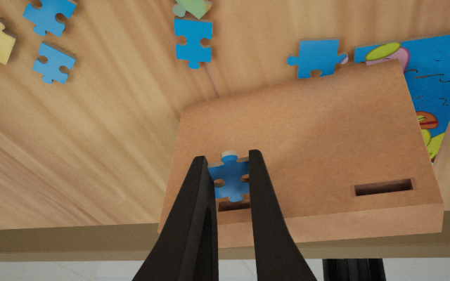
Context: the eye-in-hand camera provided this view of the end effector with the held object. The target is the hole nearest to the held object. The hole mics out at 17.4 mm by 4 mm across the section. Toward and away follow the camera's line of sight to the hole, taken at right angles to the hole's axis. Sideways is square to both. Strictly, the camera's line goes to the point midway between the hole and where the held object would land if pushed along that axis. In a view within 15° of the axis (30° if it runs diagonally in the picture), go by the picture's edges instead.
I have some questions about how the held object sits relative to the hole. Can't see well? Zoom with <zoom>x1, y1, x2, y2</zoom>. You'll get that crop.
<zoom>170, 121, 330, 281</zoom>
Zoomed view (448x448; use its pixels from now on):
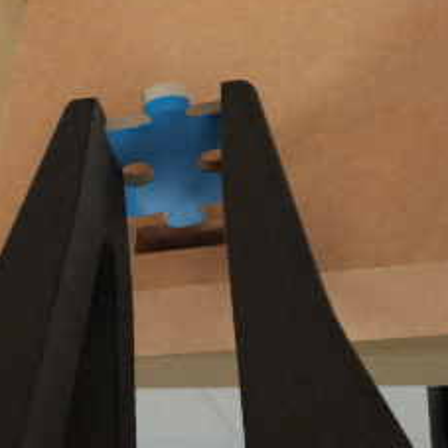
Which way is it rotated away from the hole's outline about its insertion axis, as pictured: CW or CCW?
CCW
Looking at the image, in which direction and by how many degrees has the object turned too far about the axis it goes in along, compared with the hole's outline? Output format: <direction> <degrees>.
counterclockwise 13
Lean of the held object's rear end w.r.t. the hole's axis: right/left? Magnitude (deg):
right, 14 deg
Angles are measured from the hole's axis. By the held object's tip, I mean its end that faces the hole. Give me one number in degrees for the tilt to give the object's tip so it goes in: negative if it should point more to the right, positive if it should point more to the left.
-14°
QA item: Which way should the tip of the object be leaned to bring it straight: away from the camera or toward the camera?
The tip should be leaned 11° toward the camera.
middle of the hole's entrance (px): (193, 234)
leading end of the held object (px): (185, 220)
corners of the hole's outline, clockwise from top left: (136, 228), (255, 213), (254, 241), (134, 254)
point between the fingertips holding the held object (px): (168, 114)
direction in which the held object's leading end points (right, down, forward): [0.10, 0.61, 0.79]
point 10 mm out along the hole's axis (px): (164, 200)
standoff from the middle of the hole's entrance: 4 mm
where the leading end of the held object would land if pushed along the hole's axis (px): (196, 233)
